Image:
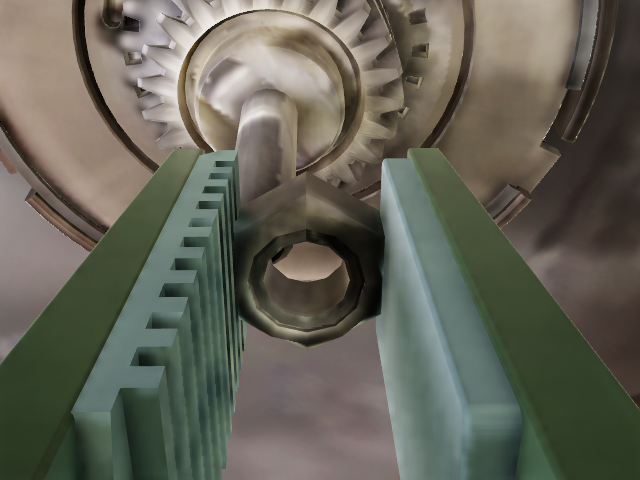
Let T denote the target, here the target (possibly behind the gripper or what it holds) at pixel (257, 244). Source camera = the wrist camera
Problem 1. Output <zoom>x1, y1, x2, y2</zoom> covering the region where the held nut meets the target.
<zoom>200, 140, 450, 390</zoom>
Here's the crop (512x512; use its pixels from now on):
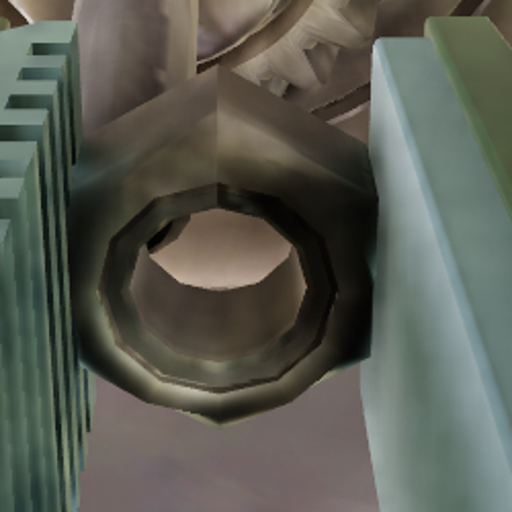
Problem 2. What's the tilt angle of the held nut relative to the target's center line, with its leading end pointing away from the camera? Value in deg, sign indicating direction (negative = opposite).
12
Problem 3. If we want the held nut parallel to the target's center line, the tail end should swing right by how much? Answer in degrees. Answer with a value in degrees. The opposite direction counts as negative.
1
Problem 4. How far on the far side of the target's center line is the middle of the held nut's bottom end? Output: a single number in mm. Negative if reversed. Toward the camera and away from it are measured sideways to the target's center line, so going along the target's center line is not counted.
-2
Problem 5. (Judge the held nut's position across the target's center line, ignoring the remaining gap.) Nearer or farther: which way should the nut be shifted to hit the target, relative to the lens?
Farther
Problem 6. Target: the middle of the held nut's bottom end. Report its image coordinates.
(219, 221)
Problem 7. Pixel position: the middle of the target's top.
(116, 214)
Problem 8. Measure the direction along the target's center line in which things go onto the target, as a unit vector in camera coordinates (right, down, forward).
[-0.01, -0.61, 0.79]
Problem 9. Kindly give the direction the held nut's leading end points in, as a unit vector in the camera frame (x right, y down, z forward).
[-0.01, -0.44, 0.90]
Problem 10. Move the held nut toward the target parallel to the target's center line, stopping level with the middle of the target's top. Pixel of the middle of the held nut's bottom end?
(219, 190)
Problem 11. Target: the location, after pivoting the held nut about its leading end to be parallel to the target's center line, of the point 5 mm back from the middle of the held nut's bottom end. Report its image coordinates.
(218, 277)
